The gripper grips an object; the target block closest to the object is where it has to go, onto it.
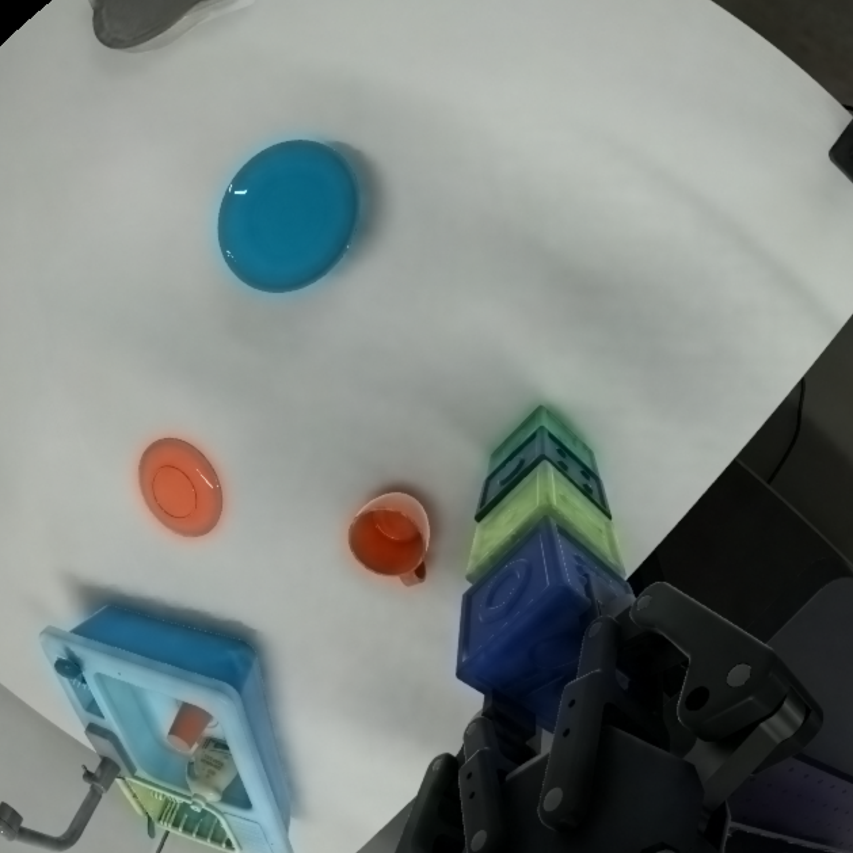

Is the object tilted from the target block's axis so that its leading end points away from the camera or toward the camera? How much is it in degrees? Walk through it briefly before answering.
If it were straight, the object would be seen about 35° from end-on
It's seen about 34° from end-on
Its rear end leans 35 - 34 = 1° toward the camera, so its leading end points away from the camera
Final answer: away, 1°
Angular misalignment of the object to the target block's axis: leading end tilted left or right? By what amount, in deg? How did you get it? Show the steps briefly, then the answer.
Leading end at [546, 589]
50 mm back along its center line: [559, 664]
If it were straight, that would be at [547, 668]
The difference has a component of 11.1 px right
At about 2.75 px/mm, that's 11.1 / 2.75 = 4.0 mm
Its rear end leans asin(4.0 / 50) = 5° that way, so its leading end points left
Final answer: left, 5°
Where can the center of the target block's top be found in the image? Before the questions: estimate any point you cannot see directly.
[546, 578]
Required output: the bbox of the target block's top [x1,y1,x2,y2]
[463, 503, 628, 641]
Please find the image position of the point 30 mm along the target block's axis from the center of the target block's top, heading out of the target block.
[546, 619]
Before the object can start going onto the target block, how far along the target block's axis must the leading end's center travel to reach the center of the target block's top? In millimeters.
9.0 mm
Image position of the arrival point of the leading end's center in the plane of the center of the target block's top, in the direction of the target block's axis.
[546, 578]
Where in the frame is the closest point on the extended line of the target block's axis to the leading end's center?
[546, 590]
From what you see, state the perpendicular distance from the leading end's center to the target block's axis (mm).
0.4 mm
